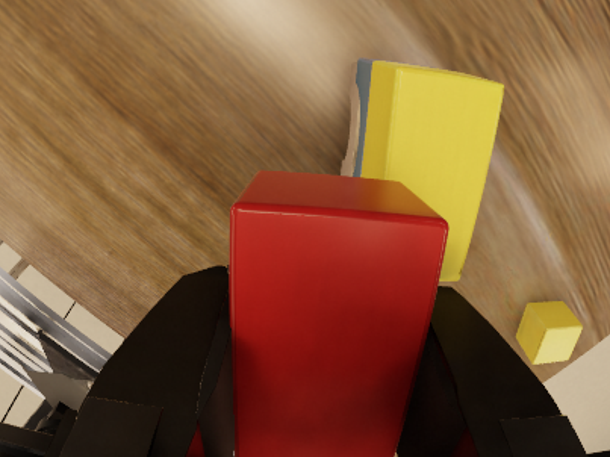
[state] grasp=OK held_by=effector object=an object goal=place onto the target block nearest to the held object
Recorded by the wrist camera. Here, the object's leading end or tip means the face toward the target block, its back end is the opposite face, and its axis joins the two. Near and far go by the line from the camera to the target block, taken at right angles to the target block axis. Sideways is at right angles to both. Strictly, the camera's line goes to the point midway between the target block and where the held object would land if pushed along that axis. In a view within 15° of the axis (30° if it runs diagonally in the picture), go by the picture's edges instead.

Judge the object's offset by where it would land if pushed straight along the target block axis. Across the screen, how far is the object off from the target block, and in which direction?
38 mm to the left
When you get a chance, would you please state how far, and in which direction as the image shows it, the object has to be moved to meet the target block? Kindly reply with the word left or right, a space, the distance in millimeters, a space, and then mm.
right 38 mm
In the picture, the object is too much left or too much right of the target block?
Too much left
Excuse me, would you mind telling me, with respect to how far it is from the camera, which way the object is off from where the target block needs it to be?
Too far from the camera
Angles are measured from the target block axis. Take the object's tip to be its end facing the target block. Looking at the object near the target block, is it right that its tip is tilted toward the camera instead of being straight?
No
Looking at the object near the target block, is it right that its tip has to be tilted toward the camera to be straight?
Yes
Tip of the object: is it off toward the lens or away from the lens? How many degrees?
Away from the lens, 9.2°
